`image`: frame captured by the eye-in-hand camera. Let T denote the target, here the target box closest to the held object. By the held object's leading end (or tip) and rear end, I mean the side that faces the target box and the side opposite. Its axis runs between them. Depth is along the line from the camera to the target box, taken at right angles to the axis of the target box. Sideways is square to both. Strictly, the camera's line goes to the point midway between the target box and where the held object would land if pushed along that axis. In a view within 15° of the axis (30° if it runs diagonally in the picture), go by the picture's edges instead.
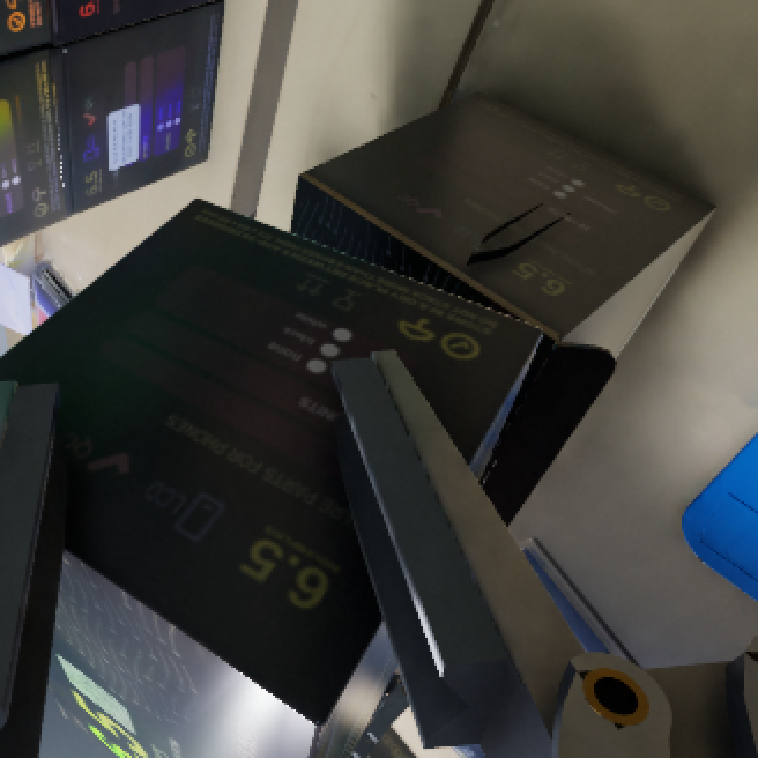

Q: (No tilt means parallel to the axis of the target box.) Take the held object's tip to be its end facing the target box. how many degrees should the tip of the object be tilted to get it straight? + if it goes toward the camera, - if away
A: +4°
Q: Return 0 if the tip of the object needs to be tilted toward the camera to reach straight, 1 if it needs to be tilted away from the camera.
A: 0
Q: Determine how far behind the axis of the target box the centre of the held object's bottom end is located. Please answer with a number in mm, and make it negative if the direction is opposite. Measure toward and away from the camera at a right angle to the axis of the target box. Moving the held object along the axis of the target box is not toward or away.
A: -16.5
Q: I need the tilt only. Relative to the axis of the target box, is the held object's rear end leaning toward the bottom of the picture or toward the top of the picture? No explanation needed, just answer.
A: Down
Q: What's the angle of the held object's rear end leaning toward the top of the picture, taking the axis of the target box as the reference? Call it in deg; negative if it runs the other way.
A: -15
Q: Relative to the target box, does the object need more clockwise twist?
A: Yes.
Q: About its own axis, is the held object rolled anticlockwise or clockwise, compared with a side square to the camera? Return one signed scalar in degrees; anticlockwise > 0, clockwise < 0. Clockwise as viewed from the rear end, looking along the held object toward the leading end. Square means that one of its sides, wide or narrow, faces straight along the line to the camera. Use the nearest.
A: 15
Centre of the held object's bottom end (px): (322, 460)
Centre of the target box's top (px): (356, 430)
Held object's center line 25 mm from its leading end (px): (283, 514)
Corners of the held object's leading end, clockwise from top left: (196, 195), (546, 327), (409, 642), (214, 524)
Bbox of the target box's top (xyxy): [252, 173, 562, 621]
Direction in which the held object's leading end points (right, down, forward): [0.57, -0.61, 0.55]
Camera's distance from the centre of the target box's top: 27.3 cm
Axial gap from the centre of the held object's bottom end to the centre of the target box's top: 29.0 mm
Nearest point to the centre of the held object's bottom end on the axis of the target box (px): (301, 471)
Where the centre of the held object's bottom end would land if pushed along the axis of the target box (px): (380, 418)
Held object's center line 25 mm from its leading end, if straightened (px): (268, 500)
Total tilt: 15°
